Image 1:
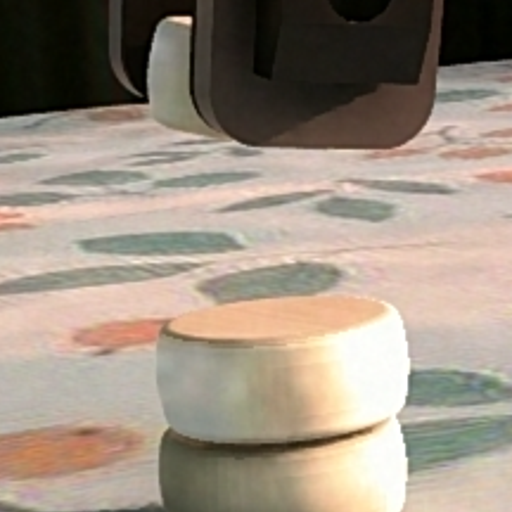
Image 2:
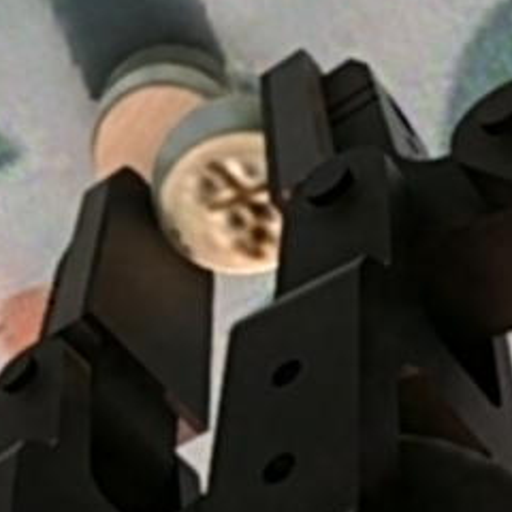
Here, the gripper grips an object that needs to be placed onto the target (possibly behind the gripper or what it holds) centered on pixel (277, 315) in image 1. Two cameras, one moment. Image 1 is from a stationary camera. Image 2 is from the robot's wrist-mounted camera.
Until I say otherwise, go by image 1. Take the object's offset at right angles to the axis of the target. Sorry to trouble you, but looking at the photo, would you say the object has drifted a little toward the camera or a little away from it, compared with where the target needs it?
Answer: away

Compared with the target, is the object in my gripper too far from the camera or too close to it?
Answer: It's too far from the camera.

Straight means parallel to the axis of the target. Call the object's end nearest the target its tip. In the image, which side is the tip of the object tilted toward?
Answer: Left

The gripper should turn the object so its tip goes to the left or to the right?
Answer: So the tip goes to the right.
